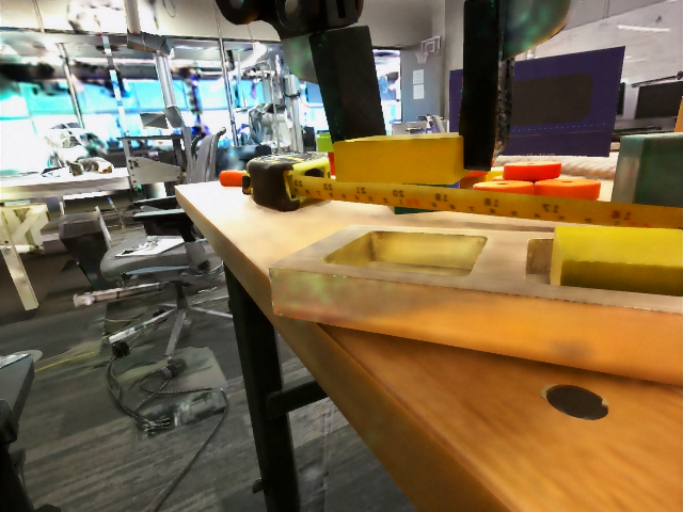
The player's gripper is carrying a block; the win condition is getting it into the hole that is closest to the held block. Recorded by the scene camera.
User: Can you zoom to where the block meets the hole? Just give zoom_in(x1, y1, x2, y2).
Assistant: zoom_in(260, 90, 580, 410)
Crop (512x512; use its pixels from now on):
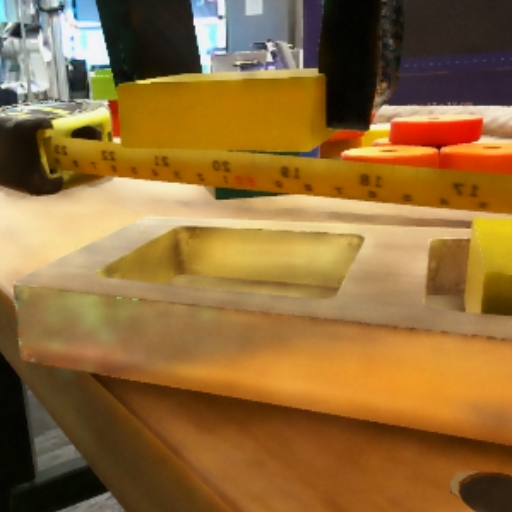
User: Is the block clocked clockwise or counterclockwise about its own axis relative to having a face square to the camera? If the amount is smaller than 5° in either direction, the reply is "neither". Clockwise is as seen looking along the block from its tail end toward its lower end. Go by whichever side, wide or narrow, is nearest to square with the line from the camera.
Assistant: clockwise
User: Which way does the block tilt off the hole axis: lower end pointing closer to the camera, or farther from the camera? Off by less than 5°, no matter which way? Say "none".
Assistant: none
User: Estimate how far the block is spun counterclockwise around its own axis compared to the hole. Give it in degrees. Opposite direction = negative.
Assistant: -1
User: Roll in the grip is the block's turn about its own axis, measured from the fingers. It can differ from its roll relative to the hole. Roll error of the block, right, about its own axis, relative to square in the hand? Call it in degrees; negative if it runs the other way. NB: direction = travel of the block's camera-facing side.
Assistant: 7
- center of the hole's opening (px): (237, 255)
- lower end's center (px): (236, 138)
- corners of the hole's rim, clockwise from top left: (89, 279), (177, 225), (366, 234), (334, 302)
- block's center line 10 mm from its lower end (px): (236, 78)
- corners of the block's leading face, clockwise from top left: (119, 148), (181, 127), (346, 128), (314, 152)
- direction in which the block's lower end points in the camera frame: [0.06, 0.94, 0.34]
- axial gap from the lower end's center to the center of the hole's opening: 21 mm
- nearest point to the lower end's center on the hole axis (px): (235, 139)
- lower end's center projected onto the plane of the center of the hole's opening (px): (238, 251)
